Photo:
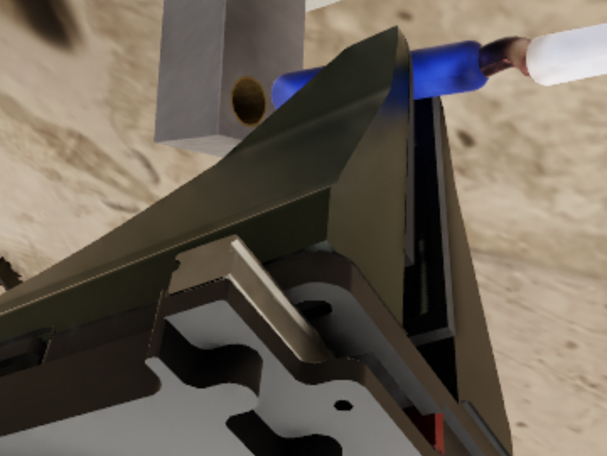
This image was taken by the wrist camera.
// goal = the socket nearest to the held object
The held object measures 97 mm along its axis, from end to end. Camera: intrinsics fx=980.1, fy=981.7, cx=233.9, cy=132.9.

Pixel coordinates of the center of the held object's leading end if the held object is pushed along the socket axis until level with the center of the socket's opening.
[241, 102]

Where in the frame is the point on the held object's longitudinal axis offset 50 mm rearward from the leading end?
[476, 61]

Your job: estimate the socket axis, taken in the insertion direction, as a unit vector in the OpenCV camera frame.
[-0.72, 0.09, 0.69]

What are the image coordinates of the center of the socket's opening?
[249, 101]

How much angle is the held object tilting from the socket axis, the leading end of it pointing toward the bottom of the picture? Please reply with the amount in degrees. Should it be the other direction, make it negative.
1.4

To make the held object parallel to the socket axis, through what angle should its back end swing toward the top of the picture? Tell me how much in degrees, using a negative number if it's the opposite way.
-1.4

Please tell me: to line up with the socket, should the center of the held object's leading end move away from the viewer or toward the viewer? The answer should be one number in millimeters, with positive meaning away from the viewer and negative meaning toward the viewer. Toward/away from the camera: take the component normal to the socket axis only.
2.8

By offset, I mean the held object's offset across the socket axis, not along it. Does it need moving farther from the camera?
Yes.

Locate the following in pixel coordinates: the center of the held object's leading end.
[279, 96]

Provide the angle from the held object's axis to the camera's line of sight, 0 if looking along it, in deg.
49.5°

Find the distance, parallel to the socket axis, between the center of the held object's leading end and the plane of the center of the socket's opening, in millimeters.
12.0 mm

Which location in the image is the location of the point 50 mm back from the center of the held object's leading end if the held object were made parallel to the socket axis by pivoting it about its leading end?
[477, 67]

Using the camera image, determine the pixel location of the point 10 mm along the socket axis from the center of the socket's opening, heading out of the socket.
[281, 96]

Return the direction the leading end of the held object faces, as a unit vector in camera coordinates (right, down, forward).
[-0.72, 0.11, 0.69]
